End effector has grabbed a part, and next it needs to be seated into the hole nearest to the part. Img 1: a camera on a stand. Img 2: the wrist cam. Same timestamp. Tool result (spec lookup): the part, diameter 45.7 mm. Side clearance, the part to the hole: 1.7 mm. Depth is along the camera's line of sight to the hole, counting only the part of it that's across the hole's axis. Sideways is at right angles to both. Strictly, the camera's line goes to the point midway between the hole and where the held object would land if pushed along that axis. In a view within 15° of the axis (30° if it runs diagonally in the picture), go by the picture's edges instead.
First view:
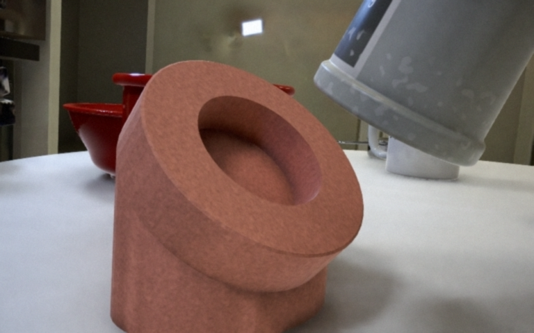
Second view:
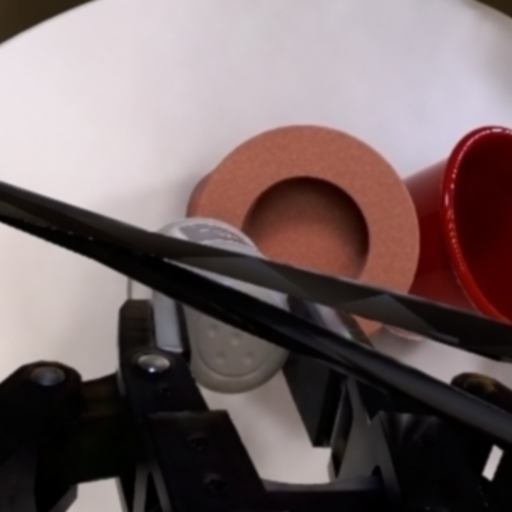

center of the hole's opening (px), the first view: (262, 147)
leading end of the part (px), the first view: (391, 122)
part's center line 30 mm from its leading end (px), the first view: (454, 12)
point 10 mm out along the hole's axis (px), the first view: (278, 127)
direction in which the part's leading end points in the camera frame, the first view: [-0.43, 0.85, 0.31]
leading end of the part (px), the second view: (197, 288)
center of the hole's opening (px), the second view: (304, 242)
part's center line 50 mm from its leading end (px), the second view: (220, 318)
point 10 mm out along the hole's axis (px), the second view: (302, 246)
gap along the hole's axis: 46.3 mm
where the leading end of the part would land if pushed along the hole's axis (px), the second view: (223, 263)
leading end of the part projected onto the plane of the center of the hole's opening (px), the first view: (291, 225)
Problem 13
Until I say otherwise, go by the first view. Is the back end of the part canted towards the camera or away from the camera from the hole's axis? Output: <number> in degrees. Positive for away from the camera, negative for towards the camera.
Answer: 16
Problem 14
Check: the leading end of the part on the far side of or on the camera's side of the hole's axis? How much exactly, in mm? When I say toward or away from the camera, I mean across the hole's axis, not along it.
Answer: camera's side, 22.2 mm
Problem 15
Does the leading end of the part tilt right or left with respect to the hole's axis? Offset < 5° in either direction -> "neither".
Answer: right
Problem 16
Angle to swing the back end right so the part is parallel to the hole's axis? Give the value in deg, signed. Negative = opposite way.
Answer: 13
